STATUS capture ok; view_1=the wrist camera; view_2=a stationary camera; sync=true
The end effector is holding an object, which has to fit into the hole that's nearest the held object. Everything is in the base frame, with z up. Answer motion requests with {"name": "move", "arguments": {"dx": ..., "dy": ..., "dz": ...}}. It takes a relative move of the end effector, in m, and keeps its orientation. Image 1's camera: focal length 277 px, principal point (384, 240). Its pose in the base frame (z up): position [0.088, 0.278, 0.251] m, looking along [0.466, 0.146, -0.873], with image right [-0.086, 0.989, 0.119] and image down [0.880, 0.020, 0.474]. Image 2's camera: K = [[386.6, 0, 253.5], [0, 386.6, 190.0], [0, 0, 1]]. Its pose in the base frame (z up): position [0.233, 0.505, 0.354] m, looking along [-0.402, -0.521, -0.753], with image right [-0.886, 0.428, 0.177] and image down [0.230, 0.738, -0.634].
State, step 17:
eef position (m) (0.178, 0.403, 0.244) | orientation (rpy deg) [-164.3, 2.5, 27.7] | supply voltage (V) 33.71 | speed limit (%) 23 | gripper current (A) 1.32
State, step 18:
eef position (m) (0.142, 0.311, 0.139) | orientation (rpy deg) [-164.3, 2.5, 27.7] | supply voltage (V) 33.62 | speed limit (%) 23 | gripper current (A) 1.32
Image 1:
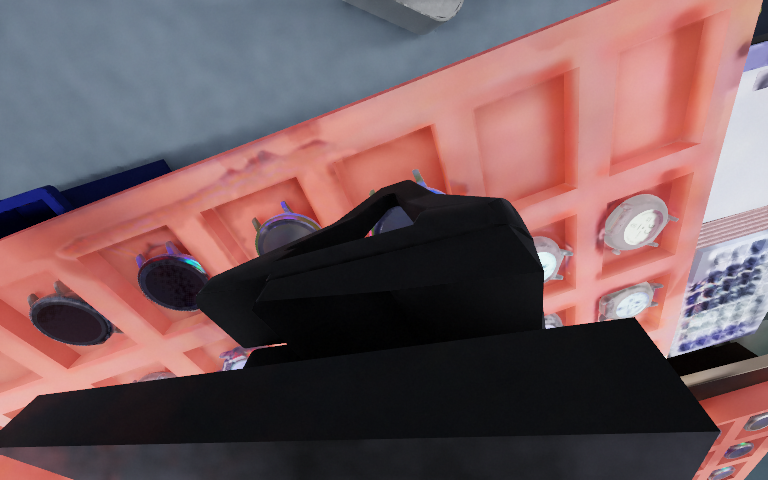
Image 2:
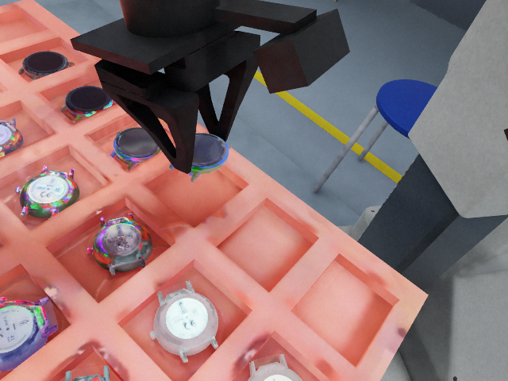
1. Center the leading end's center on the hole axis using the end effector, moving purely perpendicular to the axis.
{"name": "move", "arguments": {"dx": 0.000, "dy": -0.001, "dz": 0.000}}
